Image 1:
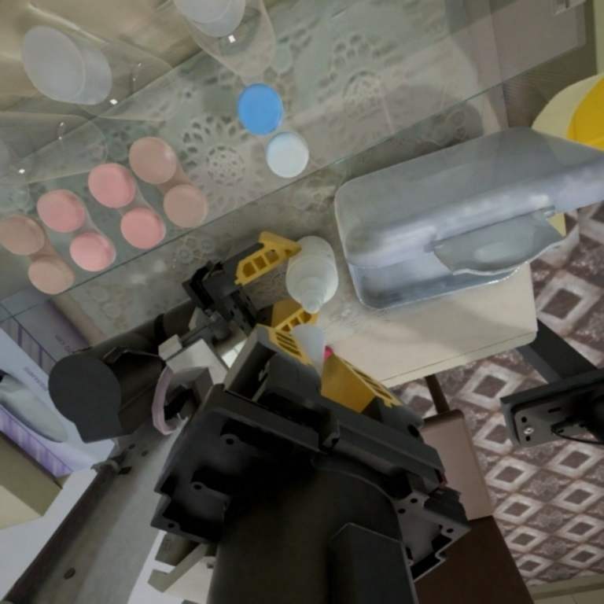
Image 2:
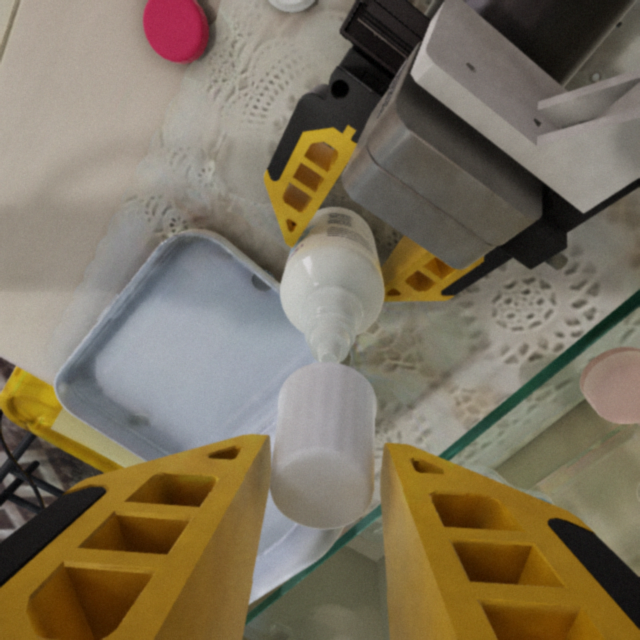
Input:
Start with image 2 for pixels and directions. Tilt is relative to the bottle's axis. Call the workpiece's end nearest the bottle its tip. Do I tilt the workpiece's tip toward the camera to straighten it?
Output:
Yes.

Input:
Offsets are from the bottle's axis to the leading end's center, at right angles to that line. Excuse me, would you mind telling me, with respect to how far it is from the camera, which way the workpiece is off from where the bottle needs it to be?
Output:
Too near the camera

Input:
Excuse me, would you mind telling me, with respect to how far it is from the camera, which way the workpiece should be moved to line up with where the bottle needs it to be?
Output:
Farther from the camera

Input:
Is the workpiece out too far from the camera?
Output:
No
